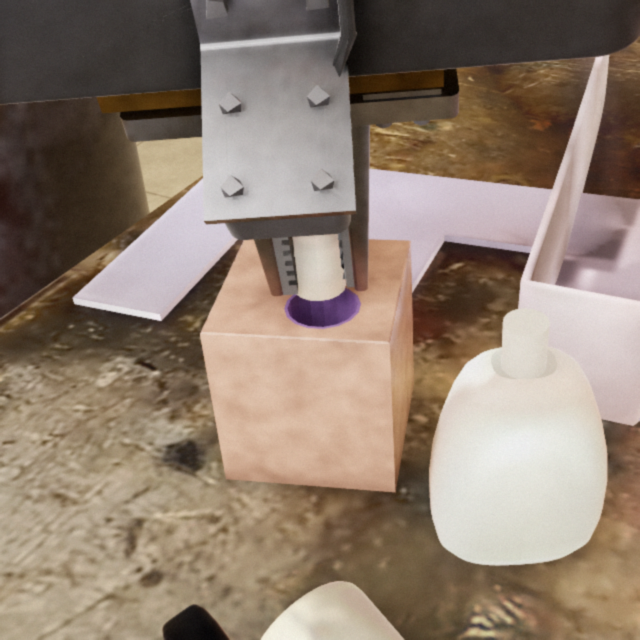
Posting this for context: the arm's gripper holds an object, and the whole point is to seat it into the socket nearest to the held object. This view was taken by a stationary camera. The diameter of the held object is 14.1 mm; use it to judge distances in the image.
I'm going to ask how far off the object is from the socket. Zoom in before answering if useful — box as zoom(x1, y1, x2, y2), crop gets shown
zoom(250, 230, 390, 370)
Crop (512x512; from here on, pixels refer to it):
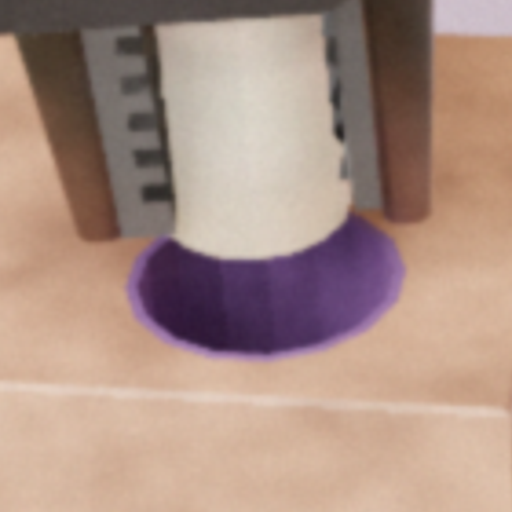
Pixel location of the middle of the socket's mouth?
(265, 278)
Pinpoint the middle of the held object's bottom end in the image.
(255, 207)
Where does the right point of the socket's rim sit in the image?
(393, 267)
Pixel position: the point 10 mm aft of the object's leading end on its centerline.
(244, 93)
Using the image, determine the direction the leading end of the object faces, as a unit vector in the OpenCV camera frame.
[0.08, 0.82, 0.57]
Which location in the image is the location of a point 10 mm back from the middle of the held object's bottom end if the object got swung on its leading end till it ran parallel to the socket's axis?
(245, 94)
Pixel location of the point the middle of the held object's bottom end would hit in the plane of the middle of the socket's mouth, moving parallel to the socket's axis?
(260, 264)
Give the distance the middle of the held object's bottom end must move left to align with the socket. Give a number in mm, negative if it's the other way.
-0.3
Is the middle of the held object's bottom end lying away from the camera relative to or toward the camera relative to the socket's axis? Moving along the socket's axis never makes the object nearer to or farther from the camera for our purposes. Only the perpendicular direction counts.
Away
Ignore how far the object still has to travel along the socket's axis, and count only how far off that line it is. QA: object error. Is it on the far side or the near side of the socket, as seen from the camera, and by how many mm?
Far side, 1.9 mm
